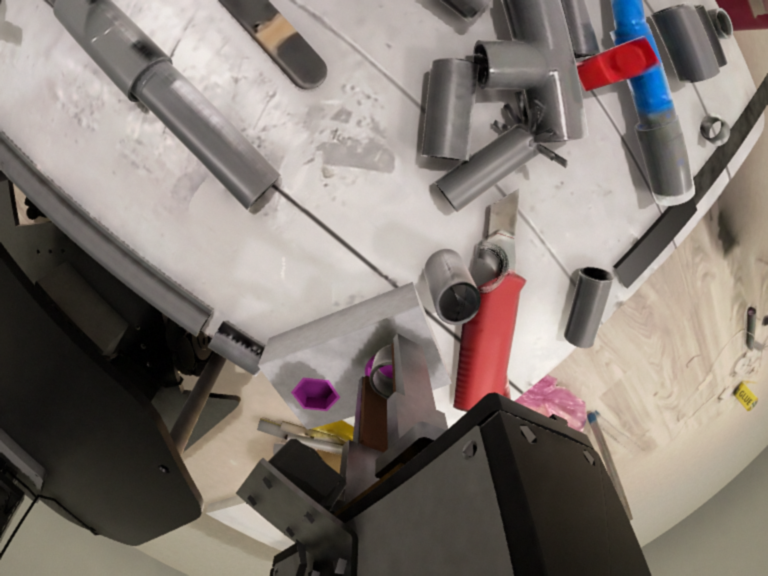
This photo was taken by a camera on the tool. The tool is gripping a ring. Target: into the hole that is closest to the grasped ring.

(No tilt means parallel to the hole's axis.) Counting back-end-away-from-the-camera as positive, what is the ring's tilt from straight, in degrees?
-5 degrees

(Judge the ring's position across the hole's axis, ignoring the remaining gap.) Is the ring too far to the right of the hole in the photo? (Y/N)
Y

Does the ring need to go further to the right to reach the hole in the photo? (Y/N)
N

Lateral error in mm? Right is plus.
3.7 mm

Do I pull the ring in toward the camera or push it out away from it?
Push it out away from the camera, 14.4 mm.

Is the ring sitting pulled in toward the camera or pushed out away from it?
Pulled in toward the camera, 14.4 mm.

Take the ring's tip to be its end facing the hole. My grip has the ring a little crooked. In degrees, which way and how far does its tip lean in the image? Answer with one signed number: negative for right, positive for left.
-12°

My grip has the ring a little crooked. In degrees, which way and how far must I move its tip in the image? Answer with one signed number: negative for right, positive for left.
12°

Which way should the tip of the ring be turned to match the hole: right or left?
Left
